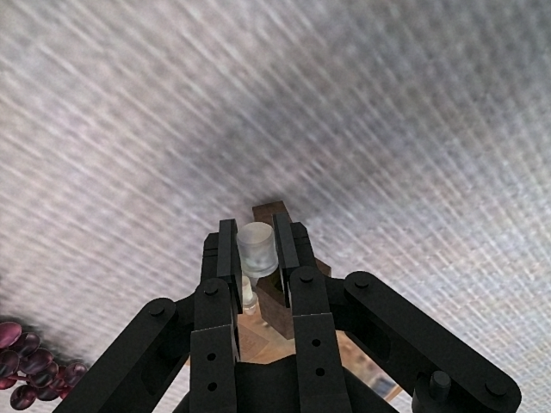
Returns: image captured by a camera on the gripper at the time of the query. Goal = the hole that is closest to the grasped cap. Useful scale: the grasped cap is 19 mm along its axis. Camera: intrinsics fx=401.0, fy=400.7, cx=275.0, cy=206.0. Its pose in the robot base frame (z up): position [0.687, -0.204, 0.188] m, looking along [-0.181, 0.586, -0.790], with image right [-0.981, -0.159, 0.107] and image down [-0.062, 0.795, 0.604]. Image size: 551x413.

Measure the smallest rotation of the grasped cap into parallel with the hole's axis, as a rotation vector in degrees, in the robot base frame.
[-4, -1, 1]

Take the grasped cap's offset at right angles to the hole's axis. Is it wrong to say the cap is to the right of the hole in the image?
Yes

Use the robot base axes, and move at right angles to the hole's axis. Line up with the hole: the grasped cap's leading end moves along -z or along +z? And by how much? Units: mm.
0 mm

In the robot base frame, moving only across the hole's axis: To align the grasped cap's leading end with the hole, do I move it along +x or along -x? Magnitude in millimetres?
14 mm -x

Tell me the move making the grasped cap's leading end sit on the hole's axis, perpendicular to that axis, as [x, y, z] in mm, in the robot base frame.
[-14.3, -3.8, -0.5]

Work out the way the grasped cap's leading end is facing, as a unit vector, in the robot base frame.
[-0.24, 0.97, 0.07]

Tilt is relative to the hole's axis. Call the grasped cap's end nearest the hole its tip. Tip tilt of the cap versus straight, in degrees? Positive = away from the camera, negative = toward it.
-3.8°
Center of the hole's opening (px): (293, 275)
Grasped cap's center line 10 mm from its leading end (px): (257, 247)
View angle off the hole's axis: 42.2°
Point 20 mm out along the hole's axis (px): (290, 245)
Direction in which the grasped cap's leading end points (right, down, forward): [0.09, 0.82, 0.56]
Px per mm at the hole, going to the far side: 1.6
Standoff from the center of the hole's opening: 11 mm
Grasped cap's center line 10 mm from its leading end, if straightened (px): (257, 248)
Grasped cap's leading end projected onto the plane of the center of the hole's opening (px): (262, 281)
